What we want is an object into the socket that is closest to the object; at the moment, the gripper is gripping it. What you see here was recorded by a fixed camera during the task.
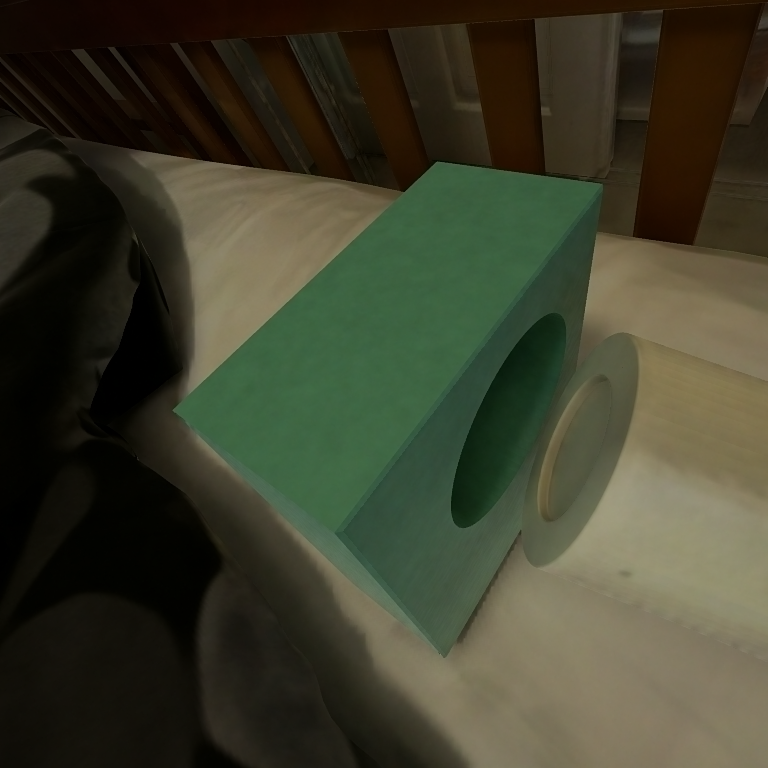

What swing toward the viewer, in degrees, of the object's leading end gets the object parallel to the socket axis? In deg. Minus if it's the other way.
-25
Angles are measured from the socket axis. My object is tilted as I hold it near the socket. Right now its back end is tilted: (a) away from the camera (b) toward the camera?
a
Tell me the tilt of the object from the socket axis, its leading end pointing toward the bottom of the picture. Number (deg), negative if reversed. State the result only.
3
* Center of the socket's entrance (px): (514, 424)
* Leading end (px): (569, 446)
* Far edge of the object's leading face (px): (540, 436)
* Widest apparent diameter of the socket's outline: 235 px
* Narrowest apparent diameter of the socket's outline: 64 px
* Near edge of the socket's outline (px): (478, 408)
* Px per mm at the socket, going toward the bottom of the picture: 3.7
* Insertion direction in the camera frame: [-0.77, -0.37, 0.52]
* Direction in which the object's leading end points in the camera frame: [-0.93, -0.36, 0.11]
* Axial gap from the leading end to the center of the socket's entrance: 15 mm
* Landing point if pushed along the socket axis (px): (515, 422)
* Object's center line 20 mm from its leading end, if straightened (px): (653, 484)
